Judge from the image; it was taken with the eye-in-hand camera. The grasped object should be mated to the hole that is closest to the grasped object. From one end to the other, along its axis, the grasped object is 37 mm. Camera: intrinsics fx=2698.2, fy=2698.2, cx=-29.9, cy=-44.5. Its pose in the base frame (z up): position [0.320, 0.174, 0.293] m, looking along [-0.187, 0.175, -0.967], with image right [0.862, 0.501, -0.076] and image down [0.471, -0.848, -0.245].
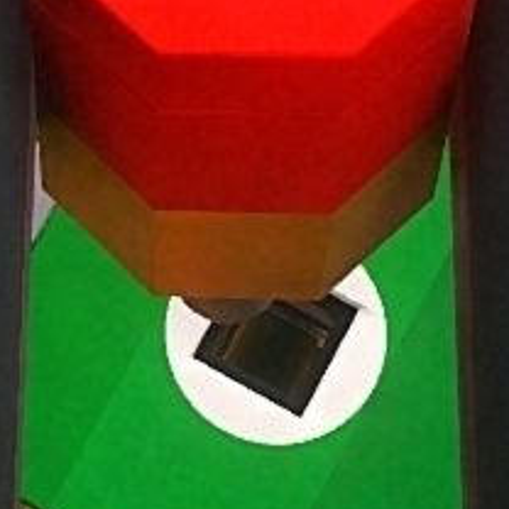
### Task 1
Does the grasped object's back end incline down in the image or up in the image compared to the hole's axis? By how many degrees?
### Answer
17° up

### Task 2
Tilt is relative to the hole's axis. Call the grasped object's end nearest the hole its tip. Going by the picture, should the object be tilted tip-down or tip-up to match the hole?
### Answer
tip-up

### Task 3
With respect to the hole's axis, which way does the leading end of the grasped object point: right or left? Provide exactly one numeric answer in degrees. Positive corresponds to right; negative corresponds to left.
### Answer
-1

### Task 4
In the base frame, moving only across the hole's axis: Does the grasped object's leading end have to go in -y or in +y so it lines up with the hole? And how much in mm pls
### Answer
3.2 mm +y

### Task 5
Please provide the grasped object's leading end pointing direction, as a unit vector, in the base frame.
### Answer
[0.13, -0.26, -0.96]

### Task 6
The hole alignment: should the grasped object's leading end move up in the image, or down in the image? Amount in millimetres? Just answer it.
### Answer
1.7 mm up

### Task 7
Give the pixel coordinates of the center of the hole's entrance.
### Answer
(276, 332)

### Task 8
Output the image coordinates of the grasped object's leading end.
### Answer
(225, 290)

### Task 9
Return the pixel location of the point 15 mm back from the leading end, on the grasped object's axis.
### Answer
(235, 144)

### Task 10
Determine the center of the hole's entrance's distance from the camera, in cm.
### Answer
16.2 cm

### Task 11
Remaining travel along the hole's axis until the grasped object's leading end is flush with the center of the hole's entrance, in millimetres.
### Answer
Hard to tell from nearly end-on: roughly 29 to 46 mm. A side view would help.

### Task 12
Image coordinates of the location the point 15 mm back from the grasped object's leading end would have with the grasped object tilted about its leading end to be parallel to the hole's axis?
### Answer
(231, 246)

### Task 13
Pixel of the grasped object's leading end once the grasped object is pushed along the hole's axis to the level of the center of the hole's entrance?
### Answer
(217, 362)
